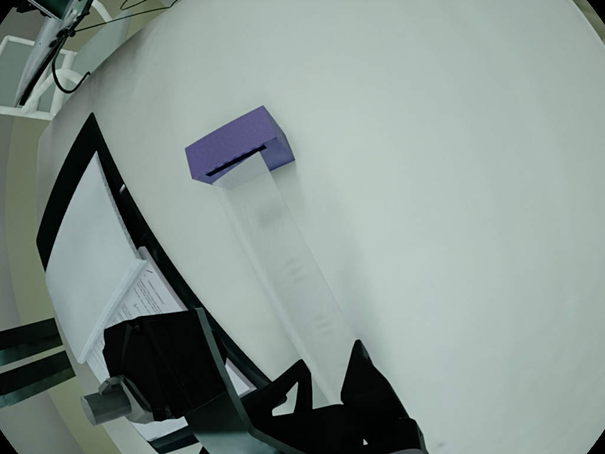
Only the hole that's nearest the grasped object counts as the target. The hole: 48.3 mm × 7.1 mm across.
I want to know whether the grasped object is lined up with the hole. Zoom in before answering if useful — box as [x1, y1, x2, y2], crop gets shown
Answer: [110, 110, 410, 410]
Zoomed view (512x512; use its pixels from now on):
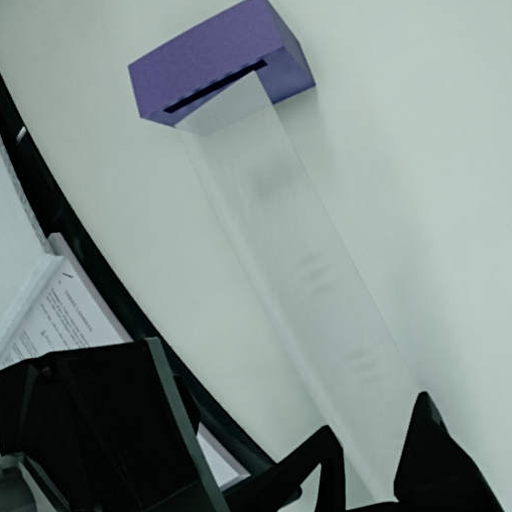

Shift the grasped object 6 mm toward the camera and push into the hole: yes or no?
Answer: No. Swing the grasped object's back end 7 degrees left, pivoting on its leading end. Turn it 4 degrees clockwise, as seen from its back end. Then make that move, and push it straight in.

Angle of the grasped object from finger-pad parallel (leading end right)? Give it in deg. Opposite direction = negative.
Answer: 0

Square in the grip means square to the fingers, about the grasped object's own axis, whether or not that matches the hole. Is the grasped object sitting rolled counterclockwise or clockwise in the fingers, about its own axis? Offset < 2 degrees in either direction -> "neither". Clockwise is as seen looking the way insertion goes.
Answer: neither

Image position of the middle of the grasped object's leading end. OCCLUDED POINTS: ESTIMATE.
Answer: [213, 99]

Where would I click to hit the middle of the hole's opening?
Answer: [213, 87]

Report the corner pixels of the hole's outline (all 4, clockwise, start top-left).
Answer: [162, 110], [262, 59], [268, 64], [170, 113]

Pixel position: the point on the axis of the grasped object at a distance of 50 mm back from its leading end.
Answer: [263, 204]

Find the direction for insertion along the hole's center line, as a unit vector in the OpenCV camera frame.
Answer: [-0.35, -0.93, 0.07]

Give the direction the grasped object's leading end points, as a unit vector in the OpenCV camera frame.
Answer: [-0.46, -0.89, 0.07]

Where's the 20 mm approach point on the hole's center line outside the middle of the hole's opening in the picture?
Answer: [227, 130]

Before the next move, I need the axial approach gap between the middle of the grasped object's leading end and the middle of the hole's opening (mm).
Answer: 3 mm

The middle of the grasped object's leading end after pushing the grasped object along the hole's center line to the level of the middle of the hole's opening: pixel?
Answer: [211, 94]

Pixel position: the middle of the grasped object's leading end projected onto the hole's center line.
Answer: [215, 92]
